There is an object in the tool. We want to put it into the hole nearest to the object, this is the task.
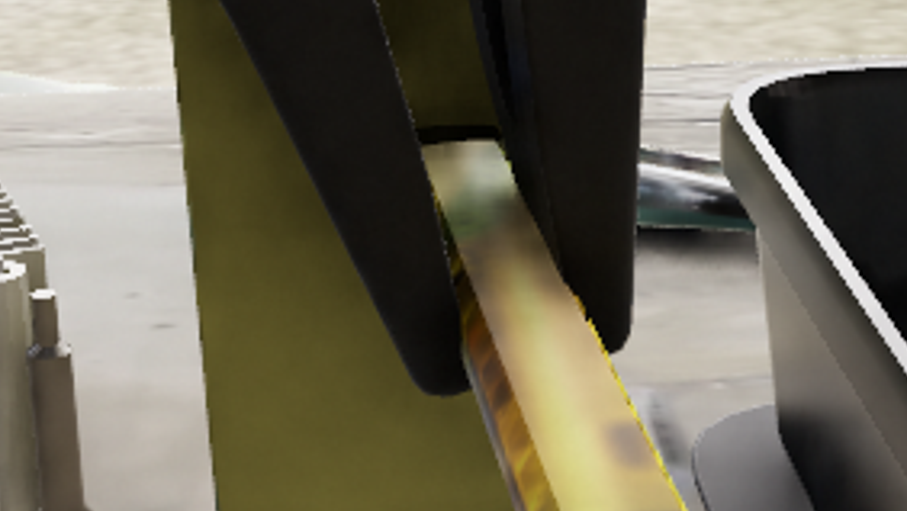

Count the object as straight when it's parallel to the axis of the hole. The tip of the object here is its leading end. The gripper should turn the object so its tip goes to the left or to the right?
So the tip goes to the right.
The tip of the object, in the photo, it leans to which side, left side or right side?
left
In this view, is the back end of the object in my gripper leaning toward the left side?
No
